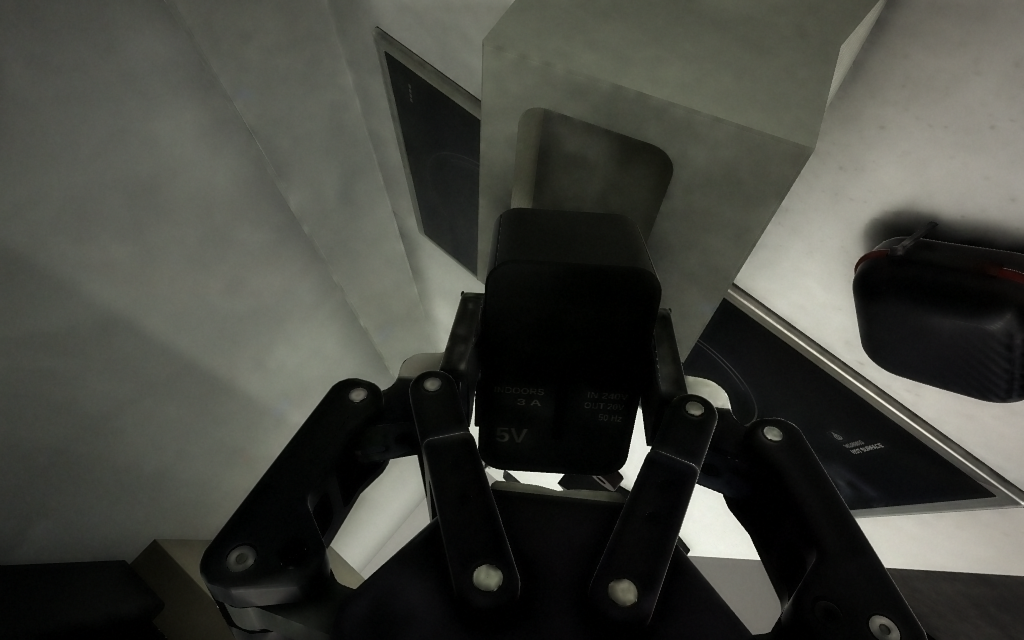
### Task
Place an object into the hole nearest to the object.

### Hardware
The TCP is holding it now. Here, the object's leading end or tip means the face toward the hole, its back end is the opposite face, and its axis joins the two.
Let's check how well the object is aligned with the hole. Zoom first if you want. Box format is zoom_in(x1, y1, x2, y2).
zoom_in(330, 0, 860, 530)
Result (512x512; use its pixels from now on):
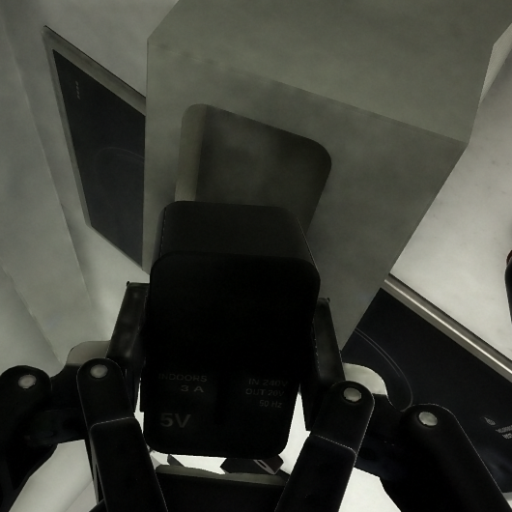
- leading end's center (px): [219, 301]
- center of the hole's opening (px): [239, 209]
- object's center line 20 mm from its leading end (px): [222, 331]
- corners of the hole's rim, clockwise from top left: [183, 95], [338, 148], [282, 295], [170, 251]
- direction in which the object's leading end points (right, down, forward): [0.03, -0.51, 0.86]
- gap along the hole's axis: 23.8 mm
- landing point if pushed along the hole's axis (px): [242, 254]
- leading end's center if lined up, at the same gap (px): [214, 257]
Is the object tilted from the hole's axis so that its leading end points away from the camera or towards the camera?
away
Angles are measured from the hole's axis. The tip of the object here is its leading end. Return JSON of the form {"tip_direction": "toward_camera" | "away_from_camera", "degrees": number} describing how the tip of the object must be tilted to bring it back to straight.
{"tip_direction": "toward_camera", "degrees": 30.4}
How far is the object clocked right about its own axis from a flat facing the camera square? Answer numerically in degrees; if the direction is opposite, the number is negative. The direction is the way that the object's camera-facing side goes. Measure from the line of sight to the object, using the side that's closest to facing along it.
9.3
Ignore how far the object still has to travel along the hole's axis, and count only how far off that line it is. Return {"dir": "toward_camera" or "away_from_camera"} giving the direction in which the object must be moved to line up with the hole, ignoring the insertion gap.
{"dir": "toward_camera"}
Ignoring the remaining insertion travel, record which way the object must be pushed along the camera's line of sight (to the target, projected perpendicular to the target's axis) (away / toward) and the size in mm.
Toward, 22.0 mm
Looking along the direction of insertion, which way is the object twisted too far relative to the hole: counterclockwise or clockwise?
counterclockwise
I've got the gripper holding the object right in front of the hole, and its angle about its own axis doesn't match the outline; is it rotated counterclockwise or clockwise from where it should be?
It's rotated 6.1° counterclockwise from where it should be.
